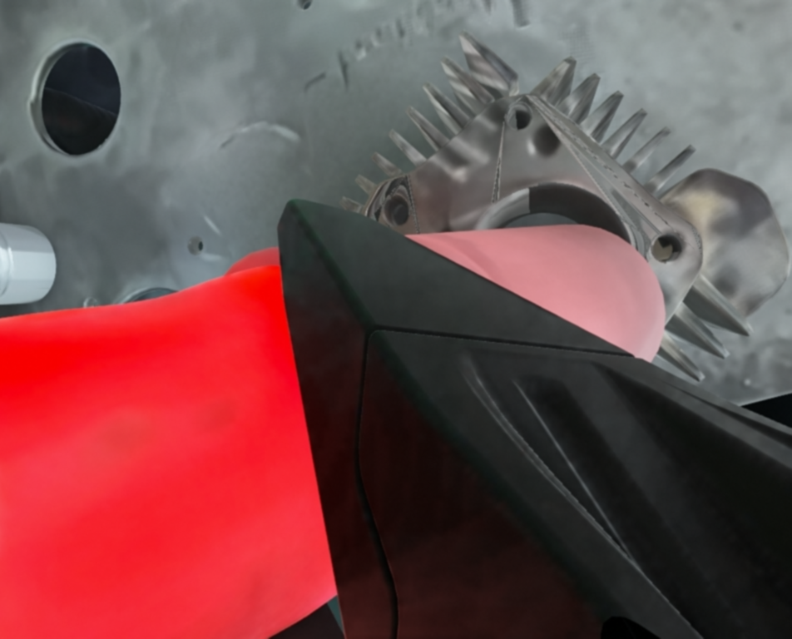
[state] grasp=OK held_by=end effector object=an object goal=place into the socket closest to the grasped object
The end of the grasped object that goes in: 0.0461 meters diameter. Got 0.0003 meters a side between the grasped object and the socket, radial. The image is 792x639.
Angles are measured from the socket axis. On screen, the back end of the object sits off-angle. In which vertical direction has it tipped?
Down
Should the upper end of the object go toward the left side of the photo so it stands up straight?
No
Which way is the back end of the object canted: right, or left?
It's canted left.
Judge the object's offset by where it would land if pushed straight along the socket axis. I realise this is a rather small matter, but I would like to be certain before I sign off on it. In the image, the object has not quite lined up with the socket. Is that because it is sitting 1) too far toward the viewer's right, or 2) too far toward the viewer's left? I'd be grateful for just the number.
1
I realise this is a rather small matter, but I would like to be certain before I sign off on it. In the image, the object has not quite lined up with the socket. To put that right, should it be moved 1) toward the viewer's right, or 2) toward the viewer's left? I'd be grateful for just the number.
2
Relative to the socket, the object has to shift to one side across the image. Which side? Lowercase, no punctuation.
left
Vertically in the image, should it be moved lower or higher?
Higher
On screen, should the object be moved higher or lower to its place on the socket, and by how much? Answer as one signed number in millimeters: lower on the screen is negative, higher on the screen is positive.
+13.4 mm
